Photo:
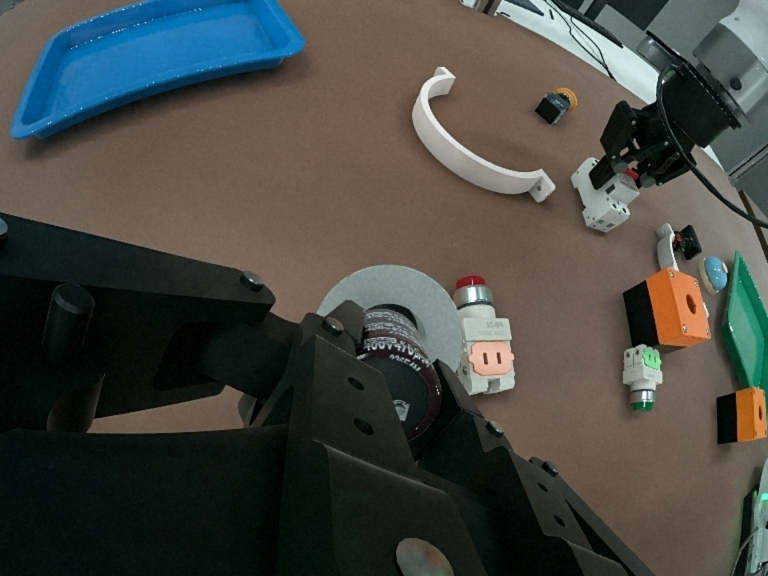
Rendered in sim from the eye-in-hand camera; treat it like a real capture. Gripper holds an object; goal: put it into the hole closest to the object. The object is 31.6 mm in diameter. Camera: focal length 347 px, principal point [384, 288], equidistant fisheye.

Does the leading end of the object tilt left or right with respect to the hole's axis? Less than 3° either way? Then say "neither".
neither
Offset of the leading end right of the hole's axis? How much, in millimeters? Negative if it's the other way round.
-4
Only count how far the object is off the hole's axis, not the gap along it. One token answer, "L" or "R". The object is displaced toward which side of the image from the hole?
L
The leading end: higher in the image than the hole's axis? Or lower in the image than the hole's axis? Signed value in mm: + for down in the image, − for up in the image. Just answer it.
-1
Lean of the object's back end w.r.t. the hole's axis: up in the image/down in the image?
Down
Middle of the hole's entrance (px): [388, 342]
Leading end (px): [380, 347]
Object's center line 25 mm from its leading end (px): [381, 371]
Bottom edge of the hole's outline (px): [388, 379]
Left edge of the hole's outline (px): [349, 342]
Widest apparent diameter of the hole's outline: 78 px
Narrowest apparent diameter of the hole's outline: 75 px
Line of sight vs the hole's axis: 11°
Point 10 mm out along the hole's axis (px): [389, 346]
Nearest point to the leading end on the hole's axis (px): [390, 349]
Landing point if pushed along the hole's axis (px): [379, 340]
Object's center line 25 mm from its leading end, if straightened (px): [382, 362]
